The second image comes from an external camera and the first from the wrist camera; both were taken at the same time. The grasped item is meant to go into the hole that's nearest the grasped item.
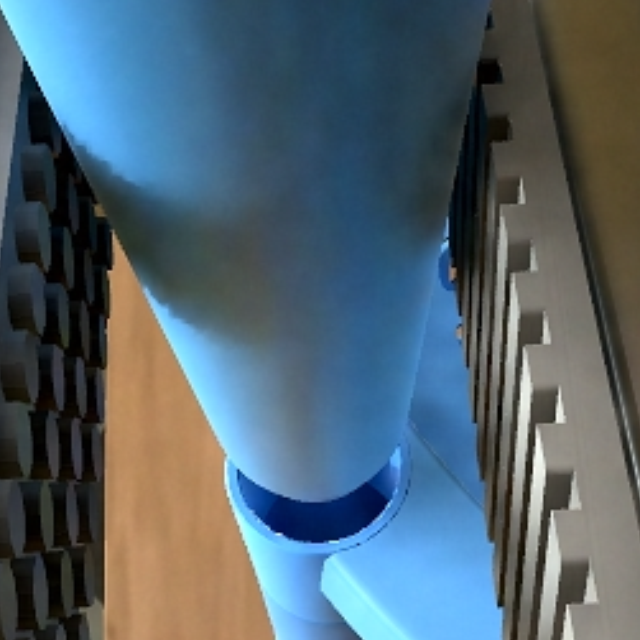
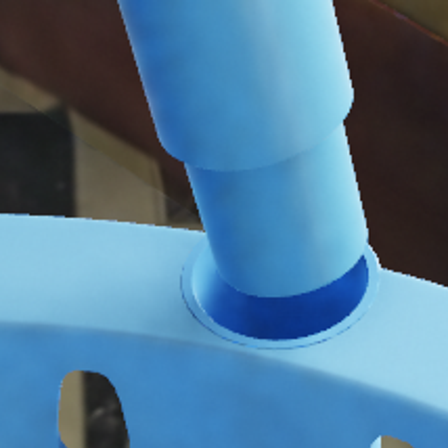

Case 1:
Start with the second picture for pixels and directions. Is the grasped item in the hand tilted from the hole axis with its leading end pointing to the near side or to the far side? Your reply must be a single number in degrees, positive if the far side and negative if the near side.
-9.6
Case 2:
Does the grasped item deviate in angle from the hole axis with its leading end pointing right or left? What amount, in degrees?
Right, 9.8°
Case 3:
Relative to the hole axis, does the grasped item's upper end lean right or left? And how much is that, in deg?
Left, 9.8°
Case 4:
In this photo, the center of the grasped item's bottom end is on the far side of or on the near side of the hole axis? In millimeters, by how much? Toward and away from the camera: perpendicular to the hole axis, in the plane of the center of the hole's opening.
Near side, 2 mm
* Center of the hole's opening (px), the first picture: [318, 466]
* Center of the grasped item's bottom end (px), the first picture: [314, 431]
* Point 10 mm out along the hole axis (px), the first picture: [313, 433]
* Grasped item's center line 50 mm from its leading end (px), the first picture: [300, 331]
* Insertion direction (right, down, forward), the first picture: [0.03, 0.38, 0.92]
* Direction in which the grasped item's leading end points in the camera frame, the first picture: [-0.01, 0.16, 0.99]
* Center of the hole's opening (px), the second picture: [280, 276]
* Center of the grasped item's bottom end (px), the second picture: [292, 252]
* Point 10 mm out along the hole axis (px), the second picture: [276, 212]
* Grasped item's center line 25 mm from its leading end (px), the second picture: [241, 60]
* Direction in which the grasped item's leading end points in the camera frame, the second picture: [0.17, 0.77, 0.61]
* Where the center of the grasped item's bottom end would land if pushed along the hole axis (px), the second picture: [294, 286]
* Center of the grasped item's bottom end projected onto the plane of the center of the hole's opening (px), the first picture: [317, 448]
